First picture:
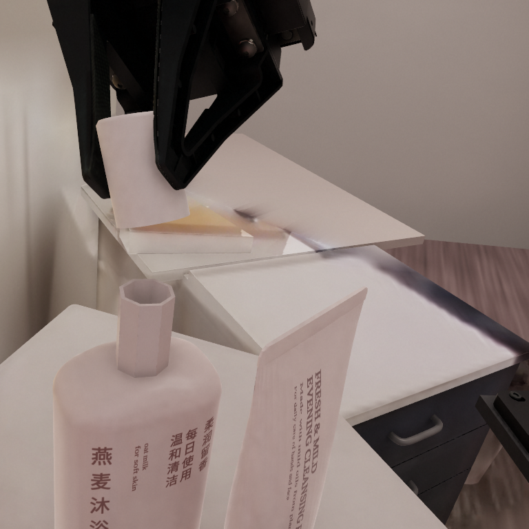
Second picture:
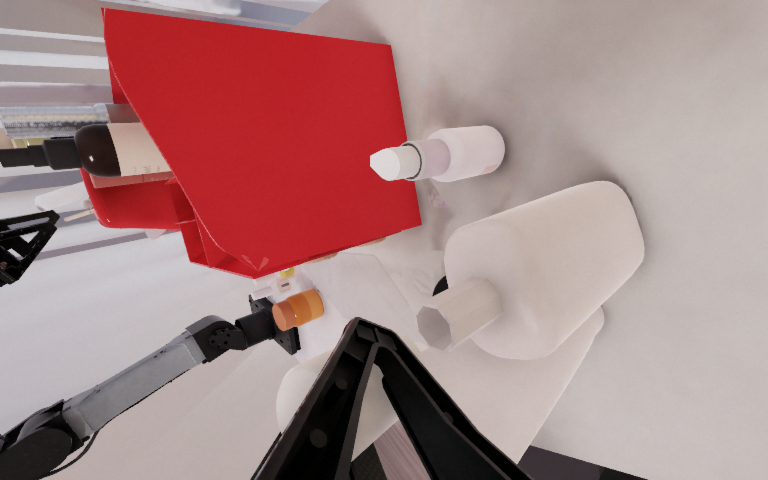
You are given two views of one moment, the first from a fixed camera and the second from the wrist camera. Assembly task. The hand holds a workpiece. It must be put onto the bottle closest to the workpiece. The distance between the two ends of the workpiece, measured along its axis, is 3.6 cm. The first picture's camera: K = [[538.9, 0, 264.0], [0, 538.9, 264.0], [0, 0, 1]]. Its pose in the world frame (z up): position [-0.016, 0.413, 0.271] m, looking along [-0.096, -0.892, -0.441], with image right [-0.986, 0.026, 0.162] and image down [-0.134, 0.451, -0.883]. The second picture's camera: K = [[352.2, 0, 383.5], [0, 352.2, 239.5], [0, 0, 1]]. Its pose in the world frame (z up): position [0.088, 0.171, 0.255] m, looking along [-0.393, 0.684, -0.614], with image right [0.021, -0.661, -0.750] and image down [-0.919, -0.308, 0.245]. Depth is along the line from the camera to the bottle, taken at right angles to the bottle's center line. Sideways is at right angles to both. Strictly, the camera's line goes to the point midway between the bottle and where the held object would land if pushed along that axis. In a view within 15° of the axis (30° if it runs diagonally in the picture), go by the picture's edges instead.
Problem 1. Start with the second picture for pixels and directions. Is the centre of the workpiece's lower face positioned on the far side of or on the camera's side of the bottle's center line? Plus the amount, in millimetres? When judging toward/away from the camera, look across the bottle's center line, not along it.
camera's side, 3.3 mm
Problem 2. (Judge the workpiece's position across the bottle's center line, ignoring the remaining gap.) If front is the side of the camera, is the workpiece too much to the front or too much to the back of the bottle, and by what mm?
Too much to the front, 3.3 mm.
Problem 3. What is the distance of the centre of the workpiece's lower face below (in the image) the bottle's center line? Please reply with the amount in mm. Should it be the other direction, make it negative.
+3.6
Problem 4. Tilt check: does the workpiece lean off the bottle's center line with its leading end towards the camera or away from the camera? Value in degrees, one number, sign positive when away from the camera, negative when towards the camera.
+23
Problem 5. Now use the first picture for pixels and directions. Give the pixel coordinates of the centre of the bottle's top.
(147, 291)
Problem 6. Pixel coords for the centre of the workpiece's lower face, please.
(153, 220)
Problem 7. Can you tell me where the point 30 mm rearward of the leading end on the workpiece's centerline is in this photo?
(136, 134)
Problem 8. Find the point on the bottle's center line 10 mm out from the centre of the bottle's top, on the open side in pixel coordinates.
(149, 267)
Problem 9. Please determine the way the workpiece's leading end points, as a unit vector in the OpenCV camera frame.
[0.15, 0.96, 0.22]
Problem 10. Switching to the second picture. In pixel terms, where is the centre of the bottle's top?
(433, 328)
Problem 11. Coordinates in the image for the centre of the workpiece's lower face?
(389, 368)
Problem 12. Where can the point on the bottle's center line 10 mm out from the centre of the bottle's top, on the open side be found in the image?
(414, 339)
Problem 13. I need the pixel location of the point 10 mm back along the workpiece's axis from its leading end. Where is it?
(372, 379)
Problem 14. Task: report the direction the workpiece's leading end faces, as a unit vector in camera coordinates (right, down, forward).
[0.52, -0.02, 0.85]
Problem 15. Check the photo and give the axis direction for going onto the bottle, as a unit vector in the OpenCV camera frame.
[0.75, -0.25, 0.61]
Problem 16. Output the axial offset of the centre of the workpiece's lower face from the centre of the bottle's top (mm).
26.5 mm
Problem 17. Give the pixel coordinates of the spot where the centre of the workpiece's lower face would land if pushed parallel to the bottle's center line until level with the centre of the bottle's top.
(443, 334)
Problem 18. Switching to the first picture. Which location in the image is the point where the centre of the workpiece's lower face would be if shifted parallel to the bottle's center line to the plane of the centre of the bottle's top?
(148, 285)
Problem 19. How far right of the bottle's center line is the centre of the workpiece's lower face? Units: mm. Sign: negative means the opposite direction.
+0.3
